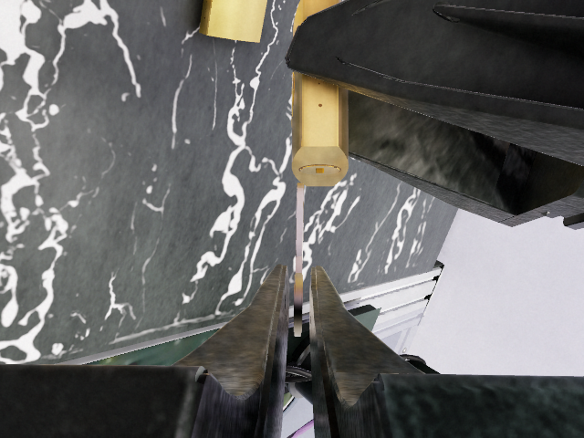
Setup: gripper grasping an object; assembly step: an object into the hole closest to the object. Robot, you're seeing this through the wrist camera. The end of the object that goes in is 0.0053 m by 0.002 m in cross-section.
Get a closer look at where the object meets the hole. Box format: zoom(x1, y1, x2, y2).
zoom(210, 140, 380, 310)
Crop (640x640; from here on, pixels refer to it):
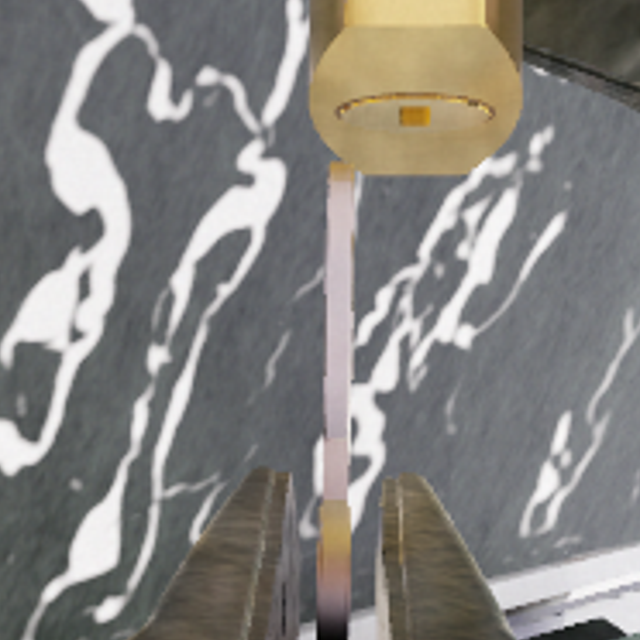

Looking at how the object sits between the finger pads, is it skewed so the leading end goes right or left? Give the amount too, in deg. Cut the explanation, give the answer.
1° right

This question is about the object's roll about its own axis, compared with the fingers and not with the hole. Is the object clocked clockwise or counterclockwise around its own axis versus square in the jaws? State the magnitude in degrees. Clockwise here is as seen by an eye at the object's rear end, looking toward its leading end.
1° counterclockwise

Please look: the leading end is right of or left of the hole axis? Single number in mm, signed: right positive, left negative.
-5

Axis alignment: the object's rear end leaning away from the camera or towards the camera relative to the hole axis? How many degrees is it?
1° towards

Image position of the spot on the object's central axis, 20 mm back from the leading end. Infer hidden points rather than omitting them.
(336, 432)

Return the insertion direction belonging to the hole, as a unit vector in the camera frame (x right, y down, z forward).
[0.01, -0.99, 0.13]

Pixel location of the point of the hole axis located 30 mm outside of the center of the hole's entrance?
(413, 521)

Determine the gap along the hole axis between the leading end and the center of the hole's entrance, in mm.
4

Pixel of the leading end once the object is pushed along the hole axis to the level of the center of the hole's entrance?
(341, 116)

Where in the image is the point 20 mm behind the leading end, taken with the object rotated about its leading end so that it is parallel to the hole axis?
(339, 433)
